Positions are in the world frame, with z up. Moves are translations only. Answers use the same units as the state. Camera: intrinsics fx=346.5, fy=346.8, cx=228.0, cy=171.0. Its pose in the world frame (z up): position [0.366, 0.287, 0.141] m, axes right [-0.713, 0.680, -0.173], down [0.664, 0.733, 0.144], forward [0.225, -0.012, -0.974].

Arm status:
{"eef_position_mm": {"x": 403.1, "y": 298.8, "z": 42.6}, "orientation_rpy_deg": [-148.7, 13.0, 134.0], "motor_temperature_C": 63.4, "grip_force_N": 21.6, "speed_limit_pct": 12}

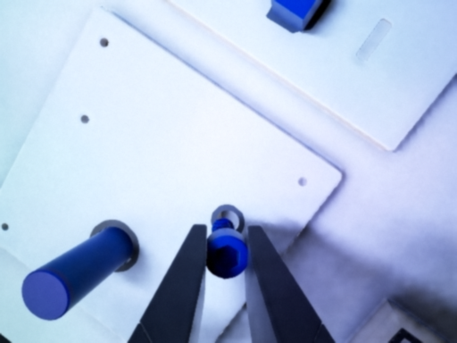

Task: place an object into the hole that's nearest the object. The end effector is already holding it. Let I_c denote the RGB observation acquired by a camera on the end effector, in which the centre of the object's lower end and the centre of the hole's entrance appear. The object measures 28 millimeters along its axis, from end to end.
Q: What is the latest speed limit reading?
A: 12%
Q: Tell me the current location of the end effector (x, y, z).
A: {"x": 403.1, "y": 298.8, "z": 42.6}
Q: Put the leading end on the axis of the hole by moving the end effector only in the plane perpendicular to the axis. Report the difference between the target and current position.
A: {"x": -0.4, "y": 0.0, "z": 0.0}
